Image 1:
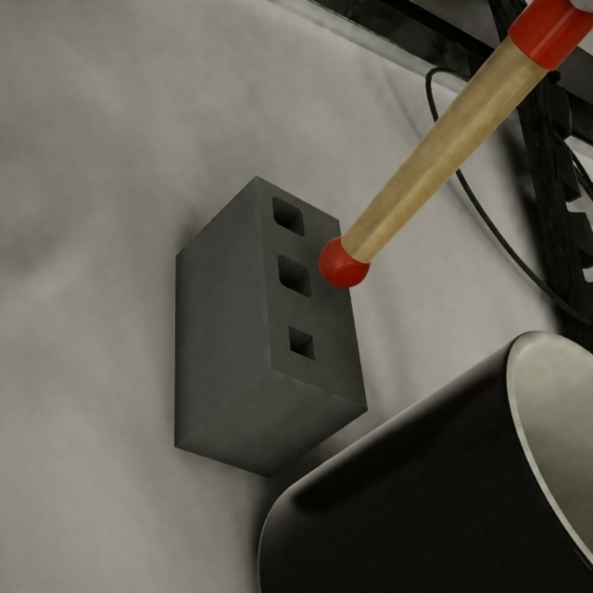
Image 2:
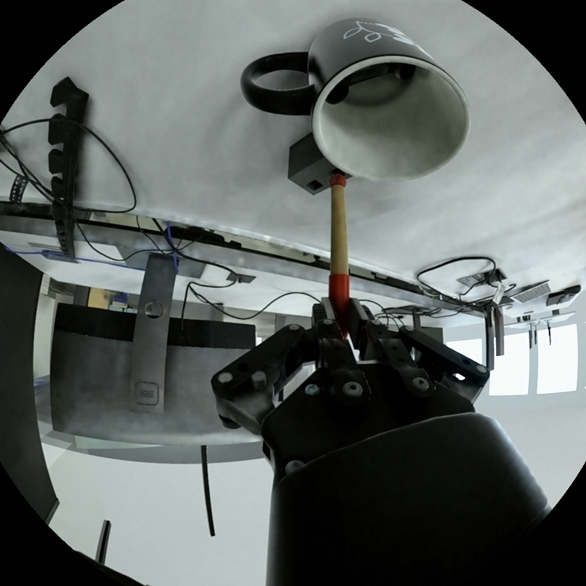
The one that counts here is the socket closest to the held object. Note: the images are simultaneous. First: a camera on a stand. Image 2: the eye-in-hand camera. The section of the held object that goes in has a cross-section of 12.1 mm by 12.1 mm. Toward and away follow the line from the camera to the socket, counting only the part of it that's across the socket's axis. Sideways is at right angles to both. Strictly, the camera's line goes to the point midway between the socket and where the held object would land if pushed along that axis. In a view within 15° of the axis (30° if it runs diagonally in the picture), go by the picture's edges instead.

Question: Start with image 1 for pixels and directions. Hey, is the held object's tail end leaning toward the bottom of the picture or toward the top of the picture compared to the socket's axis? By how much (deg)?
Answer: 8 degrees up

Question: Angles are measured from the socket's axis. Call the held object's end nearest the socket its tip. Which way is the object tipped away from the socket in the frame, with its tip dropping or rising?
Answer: dropping

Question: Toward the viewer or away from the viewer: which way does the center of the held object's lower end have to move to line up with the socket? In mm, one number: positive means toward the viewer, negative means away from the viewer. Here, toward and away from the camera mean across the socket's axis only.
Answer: 0.1
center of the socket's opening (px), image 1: [294, 275]
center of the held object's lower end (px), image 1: [331, 276]
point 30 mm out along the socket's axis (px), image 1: [360, 218]
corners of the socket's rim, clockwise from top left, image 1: [276, 252], [308, 268], [312, 299], [279, 283]
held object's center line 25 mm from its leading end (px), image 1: [382, 219]
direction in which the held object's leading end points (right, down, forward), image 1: [-0.55, 0.64, 0.53]
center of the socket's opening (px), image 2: [336, 174]
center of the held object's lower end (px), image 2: [337, 176]
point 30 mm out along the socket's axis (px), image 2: [338, 199]
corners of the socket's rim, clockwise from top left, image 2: [326, 173], [337, 167], [346, 174], [334, 180]
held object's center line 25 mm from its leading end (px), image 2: [338, 201]
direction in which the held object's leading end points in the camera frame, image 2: [0.04, -0.99, 0.10]
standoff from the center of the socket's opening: 10.0 mm
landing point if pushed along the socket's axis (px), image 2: [336, 168]
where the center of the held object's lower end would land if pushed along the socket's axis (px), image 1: [310, 294]

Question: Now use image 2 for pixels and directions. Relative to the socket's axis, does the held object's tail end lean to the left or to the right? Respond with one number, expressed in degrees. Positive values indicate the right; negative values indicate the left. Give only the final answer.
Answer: -2

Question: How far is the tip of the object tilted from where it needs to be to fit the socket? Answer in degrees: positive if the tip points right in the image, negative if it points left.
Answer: +2°

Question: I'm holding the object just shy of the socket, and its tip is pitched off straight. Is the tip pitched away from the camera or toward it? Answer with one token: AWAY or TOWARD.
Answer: TOWARD
